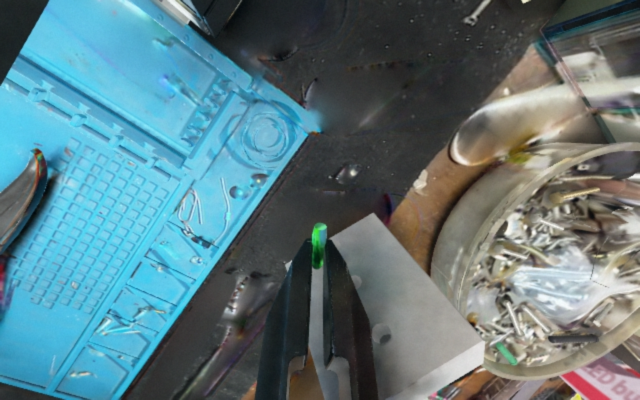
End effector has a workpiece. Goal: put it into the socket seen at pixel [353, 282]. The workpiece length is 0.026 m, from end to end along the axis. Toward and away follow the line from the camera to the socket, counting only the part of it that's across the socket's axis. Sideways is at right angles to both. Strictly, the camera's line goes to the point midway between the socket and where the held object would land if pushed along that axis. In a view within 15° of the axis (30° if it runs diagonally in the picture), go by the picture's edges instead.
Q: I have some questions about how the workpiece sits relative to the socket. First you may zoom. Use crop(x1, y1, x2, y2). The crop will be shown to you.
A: crop(260, 180, 410, 330)
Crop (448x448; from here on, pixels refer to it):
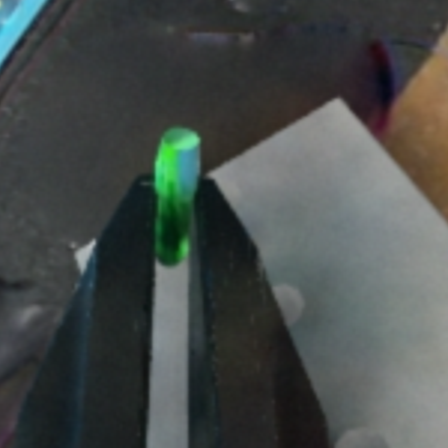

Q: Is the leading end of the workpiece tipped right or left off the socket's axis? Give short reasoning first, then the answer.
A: Leading end at (168, 257)
20 mm back along its center line: (180, 169)
If it were straight, that would be at (119, 193)
The difference has a component of 63.0 px right
At about 6.26 px/mm, that's 63.0 / 6.26 = 10.1 mm
Its back end leans asin(10.1 / 20) = 30° that way, so its leading end points left
Answer: Left

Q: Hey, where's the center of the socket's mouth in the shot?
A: (279, 306)

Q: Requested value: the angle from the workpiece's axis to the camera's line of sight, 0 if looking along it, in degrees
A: 44

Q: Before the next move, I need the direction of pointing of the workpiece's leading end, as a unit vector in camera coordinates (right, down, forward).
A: [-0.10, 0.85, 0.52]

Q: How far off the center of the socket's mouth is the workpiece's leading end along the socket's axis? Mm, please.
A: 25.5 mm

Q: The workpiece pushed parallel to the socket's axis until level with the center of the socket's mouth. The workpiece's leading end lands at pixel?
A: (220, 323)

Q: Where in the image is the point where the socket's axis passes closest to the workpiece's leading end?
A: (235, 237)
